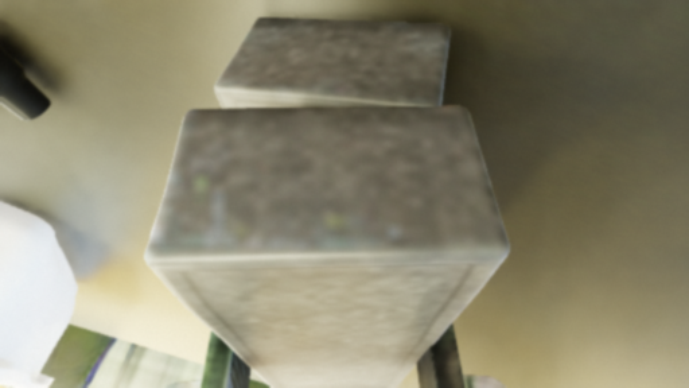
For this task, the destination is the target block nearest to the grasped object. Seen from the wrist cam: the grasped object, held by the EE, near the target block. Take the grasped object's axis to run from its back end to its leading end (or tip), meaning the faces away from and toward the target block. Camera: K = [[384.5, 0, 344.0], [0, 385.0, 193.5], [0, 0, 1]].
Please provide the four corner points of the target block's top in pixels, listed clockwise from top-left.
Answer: [206, 84], [444, 104], [413, 315], [309, 294]
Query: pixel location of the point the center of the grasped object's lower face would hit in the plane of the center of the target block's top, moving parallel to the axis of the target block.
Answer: [340, 229]
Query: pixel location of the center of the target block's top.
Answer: [347, 240]
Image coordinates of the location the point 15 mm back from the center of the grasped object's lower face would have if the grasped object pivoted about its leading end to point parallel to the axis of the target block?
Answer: [319, 303]
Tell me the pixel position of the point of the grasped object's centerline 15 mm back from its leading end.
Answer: [333, 304]
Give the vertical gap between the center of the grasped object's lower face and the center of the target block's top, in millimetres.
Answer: 9.9
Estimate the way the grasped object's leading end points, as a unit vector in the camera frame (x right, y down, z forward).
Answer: [-0.03, -0.83, 0.56]
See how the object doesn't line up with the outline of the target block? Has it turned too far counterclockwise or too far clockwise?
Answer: clockwise
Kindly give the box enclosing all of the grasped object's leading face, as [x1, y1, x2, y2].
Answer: [183, 100, 469, 318]
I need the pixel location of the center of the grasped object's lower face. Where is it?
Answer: [332, 256]
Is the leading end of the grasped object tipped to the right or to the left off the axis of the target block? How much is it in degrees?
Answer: 15° left
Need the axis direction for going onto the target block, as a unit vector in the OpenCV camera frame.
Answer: [0.24, -0.81, 0.54]
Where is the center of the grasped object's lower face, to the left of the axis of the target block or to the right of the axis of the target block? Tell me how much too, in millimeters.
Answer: 3.2 mm left
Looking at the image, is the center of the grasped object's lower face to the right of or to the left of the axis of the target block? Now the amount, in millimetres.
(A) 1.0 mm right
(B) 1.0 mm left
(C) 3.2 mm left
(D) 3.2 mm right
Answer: C
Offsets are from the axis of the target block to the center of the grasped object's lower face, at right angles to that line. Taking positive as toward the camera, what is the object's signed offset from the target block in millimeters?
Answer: +6.7 mm
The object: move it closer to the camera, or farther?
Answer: Farther
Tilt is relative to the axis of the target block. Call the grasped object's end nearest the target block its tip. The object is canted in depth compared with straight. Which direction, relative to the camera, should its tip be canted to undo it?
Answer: Toward the camera
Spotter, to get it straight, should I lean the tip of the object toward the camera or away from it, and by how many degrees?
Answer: Toward the camera, 2°
